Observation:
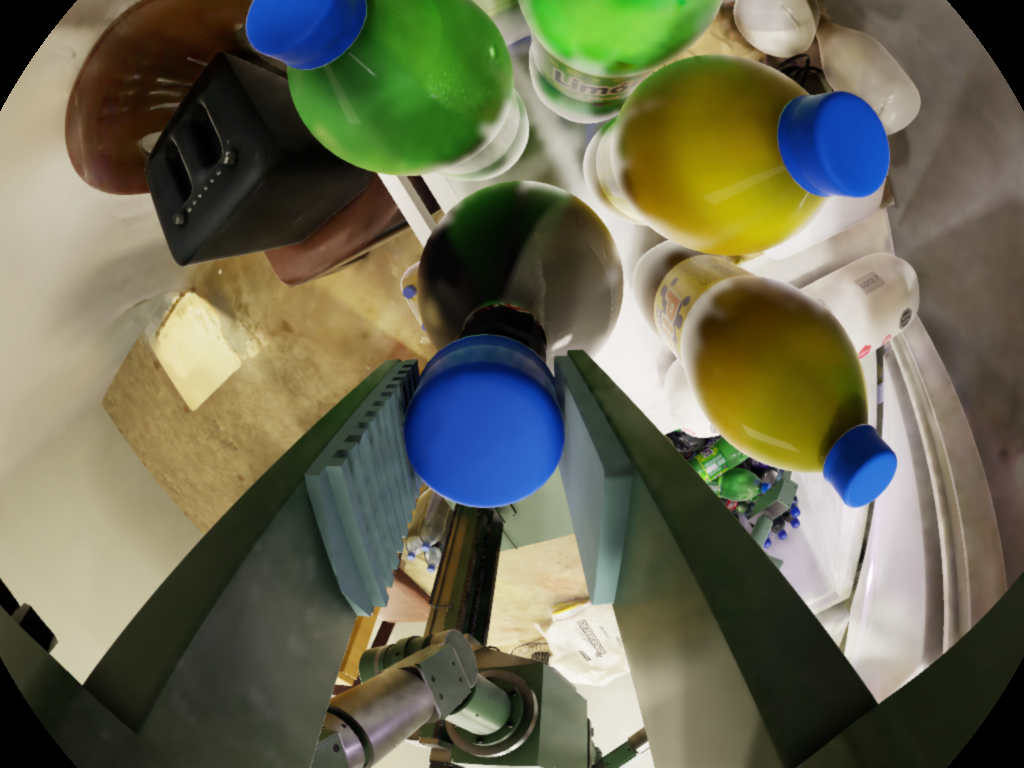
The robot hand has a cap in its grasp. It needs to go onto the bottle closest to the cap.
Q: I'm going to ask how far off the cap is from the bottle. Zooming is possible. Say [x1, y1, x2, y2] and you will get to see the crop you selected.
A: [380, 310, 590, 520]
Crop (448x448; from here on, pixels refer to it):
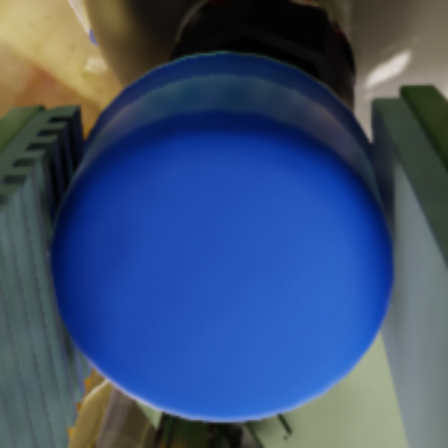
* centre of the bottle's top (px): [249, 123]
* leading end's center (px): [227, 203]
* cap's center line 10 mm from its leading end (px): [223, 244]
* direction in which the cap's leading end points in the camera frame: [-0.02, -0.33, 0.94]
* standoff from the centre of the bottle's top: 19.1 mm
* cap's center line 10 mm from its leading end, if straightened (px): [212, 258]
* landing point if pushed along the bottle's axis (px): [249, 123]
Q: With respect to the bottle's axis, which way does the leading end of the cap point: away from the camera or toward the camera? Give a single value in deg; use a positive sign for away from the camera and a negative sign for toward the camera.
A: 9.9
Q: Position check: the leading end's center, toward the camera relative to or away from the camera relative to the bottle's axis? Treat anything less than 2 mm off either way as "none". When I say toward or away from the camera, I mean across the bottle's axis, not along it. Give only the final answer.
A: none
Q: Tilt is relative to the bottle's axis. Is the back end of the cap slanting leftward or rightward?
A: It slants rightward.
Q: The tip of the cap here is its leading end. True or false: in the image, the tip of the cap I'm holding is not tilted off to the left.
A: False
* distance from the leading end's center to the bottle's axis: 0.1 mm
